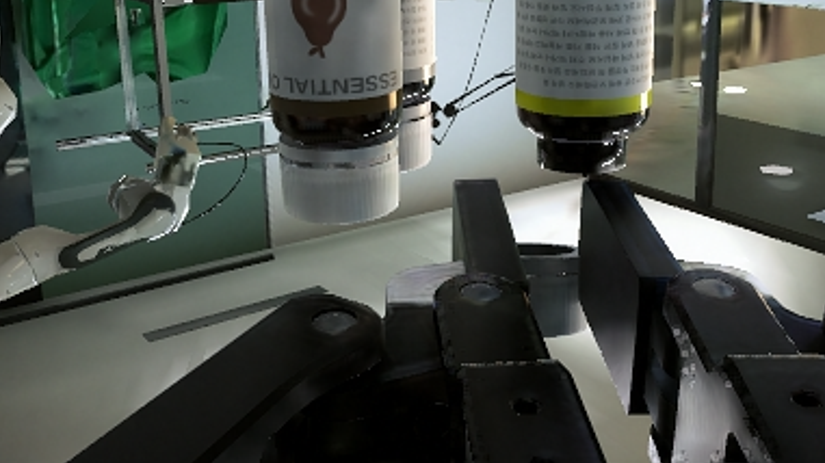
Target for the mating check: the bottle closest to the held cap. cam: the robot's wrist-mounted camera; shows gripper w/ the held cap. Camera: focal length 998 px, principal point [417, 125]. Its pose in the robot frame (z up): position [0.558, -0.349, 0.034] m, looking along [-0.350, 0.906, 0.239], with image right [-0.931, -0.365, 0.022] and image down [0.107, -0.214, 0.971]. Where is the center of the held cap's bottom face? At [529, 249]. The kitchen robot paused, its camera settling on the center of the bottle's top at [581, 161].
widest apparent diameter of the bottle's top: 90 px
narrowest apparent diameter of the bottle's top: 24 px
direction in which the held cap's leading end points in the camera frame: [0.00, -1.00, -0.01]
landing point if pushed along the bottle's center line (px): [529, 169]
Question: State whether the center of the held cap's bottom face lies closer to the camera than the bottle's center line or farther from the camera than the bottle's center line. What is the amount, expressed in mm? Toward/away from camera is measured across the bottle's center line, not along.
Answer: 5.7 mm closer
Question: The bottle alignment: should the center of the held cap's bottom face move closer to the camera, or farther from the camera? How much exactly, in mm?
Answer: 5.7 mm farther
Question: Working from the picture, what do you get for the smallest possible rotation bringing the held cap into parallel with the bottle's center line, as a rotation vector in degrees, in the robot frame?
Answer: [-12, -6, 0]
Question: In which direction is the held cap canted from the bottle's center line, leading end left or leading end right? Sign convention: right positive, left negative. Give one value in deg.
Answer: 0
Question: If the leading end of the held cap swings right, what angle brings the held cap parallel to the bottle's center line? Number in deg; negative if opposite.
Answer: 0
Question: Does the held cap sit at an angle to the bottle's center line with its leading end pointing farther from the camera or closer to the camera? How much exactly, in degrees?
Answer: 13 degrees farther
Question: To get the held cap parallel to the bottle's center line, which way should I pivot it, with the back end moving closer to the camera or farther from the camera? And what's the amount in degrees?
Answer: 13 degrees farther
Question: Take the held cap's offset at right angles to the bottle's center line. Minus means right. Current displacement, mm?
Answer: 9.1 mm
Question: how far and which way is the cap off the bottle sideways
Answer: 9.1 mm left
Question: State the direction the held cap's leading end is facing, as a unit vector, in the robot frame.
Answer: [-0.11, 0.21, -0.97]
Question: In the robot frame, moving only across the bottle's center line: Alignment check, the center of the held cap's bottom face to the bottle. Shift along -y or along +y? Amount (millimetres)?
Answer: 0.5 mm +y
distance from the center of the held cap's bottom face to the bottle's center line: 10.7 mm
